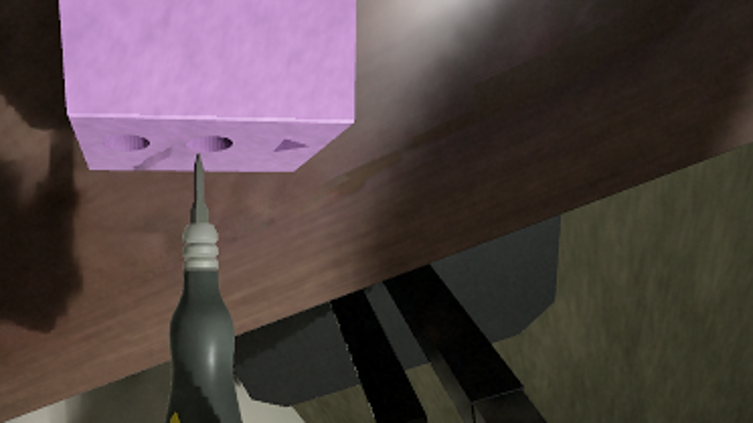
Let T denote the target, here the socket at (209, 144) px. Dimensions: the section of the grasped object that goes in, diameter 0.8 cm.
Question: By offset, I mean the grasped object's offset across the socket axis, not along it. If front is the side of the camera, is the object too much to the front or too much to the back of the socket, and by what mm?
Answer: Too much to the front, 7.1 mm.
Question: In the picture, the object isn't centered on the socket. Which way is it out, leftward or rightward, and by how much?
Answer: Leftward, 2.6 mm
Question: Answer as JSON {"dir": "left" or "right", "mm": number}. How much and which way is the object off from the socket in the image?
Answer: {"dir": "left", "mm": 2.6}
